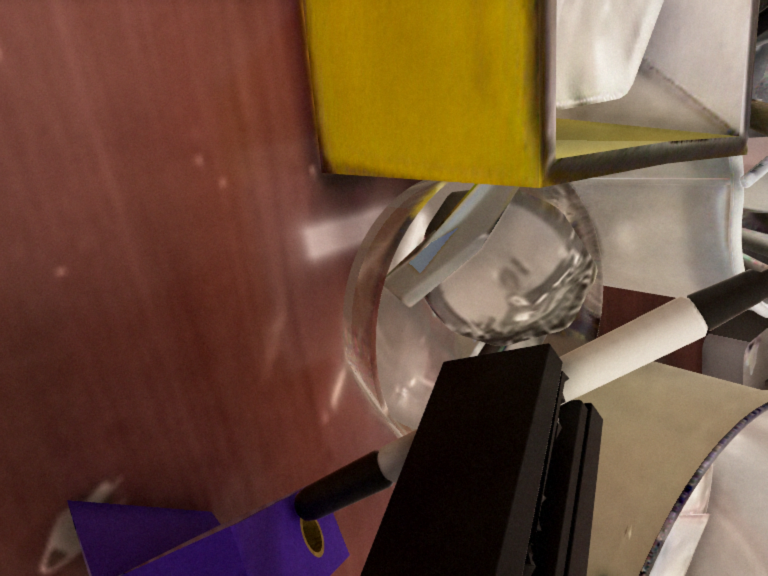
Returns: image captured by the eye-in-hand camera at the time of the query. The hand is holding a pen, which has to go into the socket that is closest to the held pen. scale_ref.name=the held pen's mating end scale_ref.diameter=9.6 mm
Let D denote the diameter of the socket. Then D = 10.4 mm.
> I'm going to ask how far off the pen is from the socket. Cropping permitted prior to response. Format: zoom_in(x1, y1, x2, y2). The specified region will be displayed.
zoom_in(250, 376, 450, 576)
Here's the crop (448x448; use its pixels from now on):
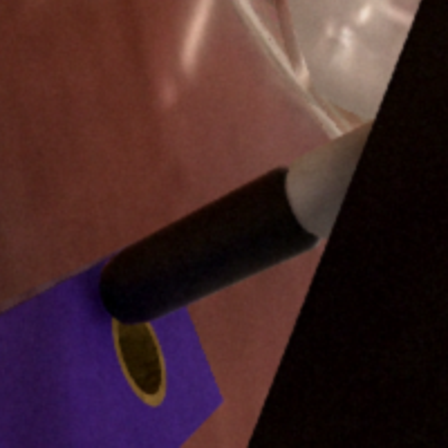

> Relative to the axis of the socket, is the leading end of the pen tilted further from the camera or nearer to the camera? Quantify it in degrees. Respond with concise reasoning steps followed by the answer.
If it were straight, the pen would be seen about 66° from end-on
It's seen about 56° from end-on
Its back end leans 66 - 56 = 10° nearer to the camera, so its leading end points further from the camera
Final answer: 10° further

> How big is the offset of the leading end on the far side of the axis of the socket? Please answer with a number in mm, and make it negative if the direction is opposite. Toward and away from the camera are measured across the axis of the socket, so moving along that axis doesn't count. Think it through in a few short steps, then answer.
Leading end at (114, 296), socket at (139, 351)
Gap along the axis ≈ 1.6 mm
Pushed straight in, it lands at (103, 301)
Its miss has a component of 17.8 px nearer to the camera
Scale that way ≈ 3.45 px/mm
Offset = 17.8 / 3.45 = 5.2 mm
Final answer: -5.2

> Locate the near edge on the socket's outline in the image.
(123, 360)

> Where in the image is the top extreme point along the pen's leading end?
(102, 263)

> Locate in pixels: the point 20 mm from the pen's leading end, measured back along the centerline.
(247, 230)

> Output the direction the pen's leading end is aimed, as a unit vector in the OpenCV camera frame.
[-0.82, 0.49, 0.30]
